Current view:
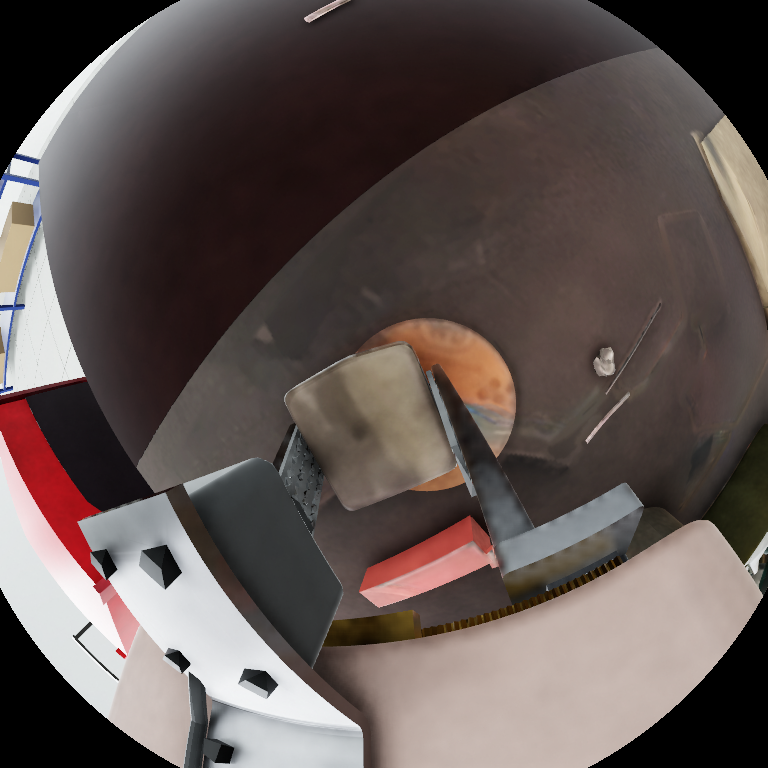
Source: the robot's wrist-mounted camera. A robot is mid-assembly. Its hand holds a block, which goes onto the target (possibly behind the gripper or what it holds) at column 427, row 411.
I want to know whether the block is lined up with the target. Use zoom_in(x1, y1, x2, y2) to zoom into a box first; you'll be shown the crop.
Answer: zoom_in(180, 150, 650, 620)
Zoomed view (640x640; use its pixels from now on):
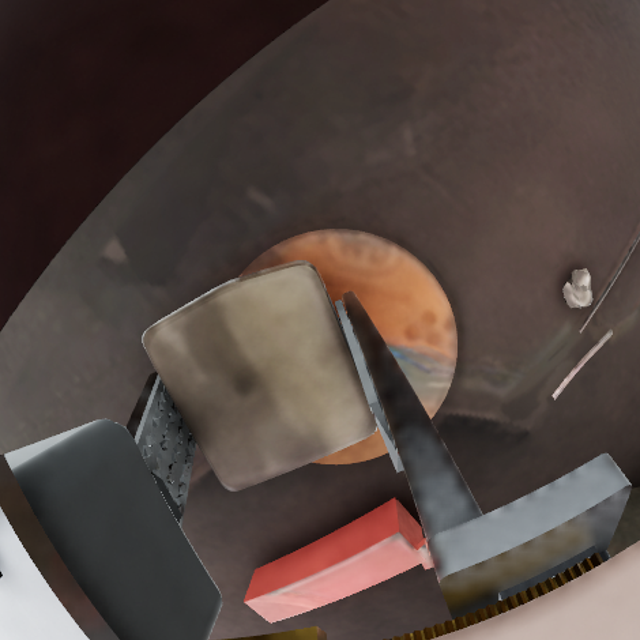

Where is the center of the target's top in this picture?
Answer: (336, 355)

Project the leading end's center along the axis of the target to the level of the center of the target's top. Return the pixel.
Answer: (270, 357)

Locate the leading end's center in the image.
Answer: (263, 372)

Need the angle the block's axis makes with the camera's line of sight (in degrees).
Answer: 20°

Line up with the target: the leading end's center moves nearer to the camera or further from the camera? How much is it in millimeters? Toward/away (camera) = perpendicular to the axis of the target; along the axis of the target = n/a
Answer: Nearer, 5.4 mm

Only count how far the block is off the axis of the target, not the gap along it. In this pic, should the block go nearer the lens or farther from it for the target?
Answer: Nearer

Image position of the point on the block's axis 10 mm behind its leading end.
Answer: (259, 382)

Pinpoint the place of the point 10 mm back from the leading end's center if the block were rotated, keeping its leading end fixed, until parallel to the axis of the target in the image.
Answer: (258, 381)

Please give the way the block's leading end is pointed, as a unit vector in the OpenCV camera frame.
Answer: [0.11, -0.18, 0.98]

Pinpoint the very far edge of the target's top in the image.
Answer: (312, 463)
